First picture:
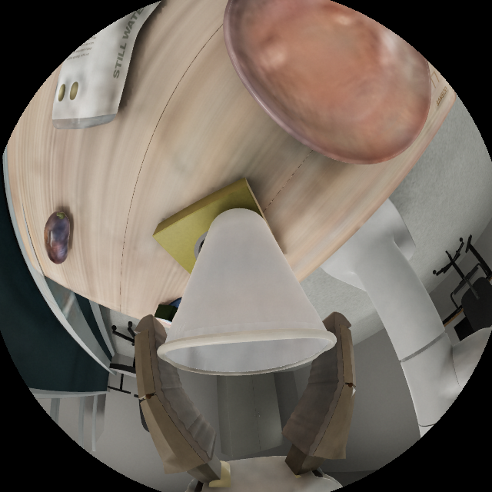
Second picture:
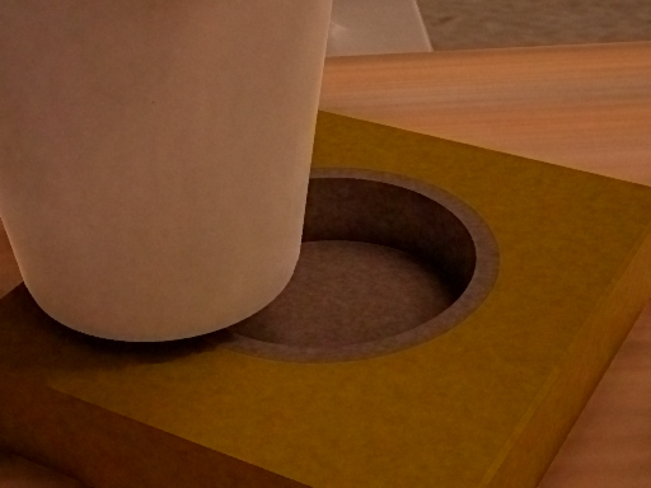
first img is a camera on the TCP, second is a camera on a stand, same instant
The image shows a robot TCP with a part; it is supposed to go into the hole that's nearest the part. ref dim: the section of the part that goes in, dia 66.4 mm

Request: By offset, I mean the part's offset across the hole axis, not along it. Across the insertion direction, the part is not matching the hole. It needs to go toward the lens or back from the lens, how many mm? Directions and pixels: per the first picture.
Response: Back from the lens, 34.7 mm.

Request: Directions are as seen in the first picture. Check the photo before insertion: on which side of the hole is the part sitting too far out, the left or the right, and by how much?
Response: The right, 13.2 mm
